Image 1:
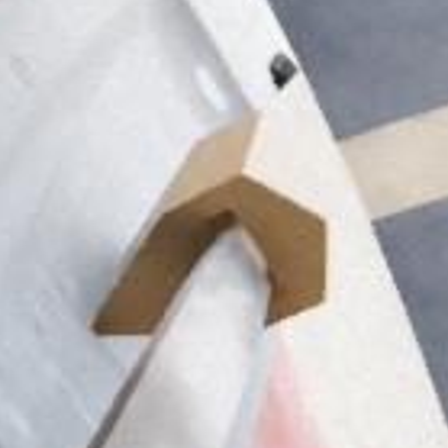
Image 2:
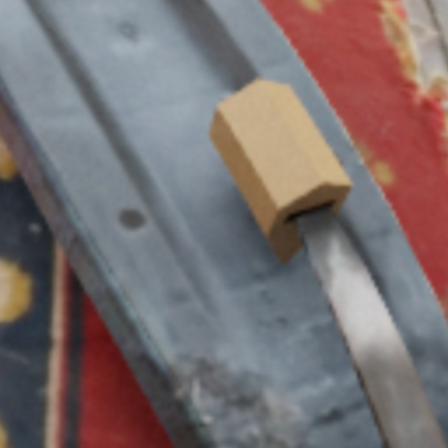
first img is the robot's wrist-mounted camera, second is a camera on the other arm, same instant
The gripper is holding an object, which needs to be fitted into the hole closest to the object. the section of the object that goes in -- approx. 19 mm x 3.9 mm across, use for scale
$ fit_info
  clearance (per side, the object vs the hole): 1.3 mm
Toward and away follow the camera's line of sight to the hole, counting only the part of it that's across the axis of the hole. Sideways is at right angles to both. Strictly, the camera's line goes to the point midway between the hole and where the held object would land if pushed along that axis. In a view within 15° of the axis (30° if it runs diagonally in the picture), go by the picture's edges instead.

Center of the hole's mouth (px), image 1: [245, 257]
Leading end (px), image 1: [247, 259]
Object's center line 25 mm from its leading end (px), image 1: [219, 321]
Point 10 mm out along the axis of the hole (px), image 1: [239, 278]
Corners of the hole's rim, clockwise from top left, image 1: [201, 221], [230, 207], [287, 294], [259, 306]
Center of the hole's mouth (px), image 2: [309, 211]
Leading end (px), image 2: [312, 212]
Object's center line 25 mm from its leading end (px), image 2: [342, 275]
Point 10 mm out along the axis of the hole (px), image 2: [323, 234]
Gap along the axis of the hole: 0.9 mm
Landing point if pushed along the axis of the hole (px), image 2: [310, 210]
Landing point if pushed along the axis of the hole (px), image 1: [248, 257]

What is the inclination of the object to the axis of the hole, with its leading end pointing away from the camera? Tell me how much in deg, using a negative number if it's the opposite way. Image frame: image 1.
-4

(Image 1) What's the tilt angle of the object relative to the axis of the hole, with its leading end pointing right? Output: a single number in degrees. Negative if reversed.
5
